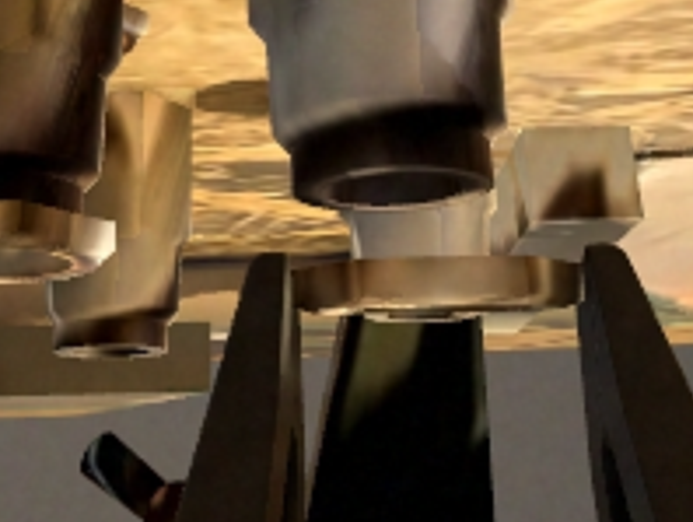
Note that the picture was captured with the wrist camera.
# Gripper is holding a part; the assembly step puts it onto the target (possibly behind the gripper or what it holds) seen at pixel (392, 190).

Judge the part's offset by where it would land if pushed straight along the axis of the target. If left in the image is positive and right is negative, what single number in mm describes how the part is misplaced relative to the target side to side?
-3.6 mm
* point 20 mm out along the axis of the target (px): [406, 395]
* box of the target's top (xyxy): [291, 165, 494, 212]
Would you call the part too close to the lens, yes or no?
Yes
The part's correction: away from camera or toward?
Away from the camera.
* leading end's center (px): [434, 267]
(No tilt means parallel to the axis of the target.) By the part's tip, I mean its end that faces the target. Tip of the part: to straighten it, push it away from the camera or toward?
Away
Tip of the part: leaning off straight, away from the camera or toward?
Toward
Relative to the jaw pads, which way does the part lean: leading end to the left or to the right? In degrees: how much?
0.1° right
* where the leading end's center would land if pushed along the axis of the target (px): [427, 178]
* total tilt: 5.5°
